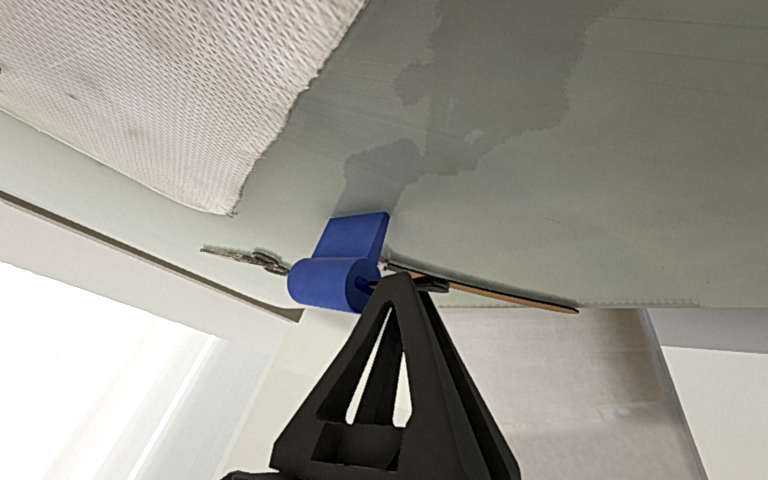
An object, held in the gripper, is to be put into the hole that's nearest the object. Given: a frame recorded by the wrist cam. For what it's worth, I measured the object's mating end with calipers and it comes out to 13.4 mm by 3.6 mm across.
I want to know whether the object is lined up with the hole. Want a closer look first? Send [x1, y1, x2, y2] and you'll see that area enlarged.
[320, 200, 460, 340]
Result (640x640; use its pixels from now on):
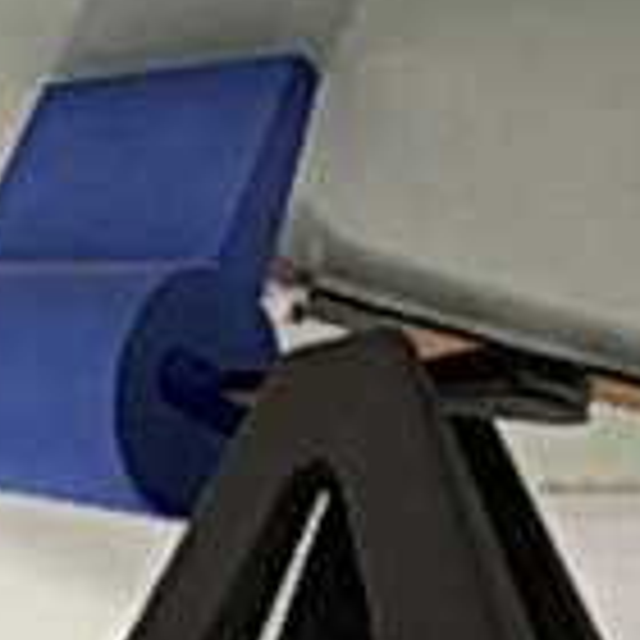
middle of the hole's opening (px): (205, 393)
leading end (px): (247, 393)
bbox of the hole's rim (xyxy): [157, 344, 250, 439]
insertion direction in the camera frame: [-0.78, 0.04, 0.62]
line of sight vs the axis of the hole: 47.8°
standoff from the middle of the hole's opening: 2.0 mm
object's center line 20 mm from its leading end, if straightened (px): (393, 406)
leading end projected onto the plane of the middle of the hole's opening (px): (234, 392)
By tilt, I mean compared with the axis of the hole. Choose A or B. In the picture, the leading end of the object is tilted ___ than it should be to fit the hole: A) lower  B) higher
A
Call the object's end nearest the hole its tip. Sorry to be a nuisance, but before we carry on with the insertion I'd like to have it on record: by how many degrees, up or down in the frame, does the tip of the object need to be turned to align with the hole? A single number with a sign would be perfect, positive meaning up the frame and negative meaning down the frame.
+4.8°
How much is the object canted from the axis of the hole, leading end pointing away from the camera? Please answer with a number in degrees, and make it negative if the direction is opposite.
-0.4
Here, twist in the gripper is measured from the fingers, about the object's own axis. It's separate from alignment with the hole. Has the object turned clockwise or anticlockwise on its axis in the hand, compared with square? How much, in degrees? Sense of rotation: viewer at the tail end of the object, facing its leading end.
8.3° anticlockwise
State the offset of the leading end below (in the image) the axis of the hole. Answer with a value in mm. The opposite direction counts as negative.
-0.3
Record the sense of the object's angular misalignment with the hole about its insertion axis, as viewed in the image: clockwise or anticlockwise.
anticlockwise
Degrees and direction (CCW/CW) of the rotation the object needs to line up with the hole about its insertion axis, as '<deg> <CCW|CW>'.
7.2 CW
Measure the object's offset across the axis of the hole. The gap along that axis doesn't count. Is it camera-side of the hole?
No.
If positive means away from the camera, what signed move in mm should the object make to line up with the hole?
-4.9 mm
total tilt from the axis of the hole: 4.8°
